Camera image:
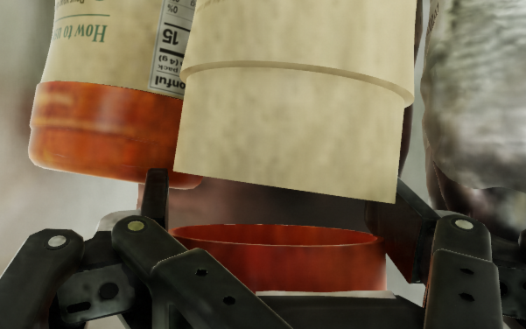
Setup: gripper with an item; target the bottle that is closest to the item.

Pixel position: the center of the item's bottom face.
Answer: (271, 232)
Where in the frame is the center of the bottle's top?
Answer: (279, 187)
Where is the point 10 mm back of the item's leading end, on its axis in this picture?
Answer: (271, 261)
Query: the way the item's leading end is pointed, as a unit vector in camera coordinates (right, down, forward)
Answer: [0.02, -0.99, 0.14]
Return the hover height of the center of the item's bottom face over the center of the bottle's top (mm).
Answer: 16.2
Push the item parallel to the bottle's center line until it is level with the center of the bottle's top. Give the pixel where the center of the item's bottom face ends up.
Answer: (277, 186)
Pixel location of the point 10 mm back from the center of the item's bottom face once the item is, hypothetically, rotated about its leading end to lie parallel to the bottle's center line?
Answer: (267, 261)
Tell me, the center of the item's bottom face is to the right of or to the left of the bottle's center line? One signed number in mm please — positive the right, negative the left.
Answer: -1.0
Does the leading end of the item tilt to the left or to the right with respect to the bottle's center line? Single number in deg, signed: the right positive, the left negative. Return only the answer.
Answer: -7
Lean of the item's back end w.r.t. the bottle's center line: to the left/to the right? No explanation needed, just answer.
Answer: right
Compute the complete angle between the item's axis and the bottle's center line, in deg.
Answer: 7
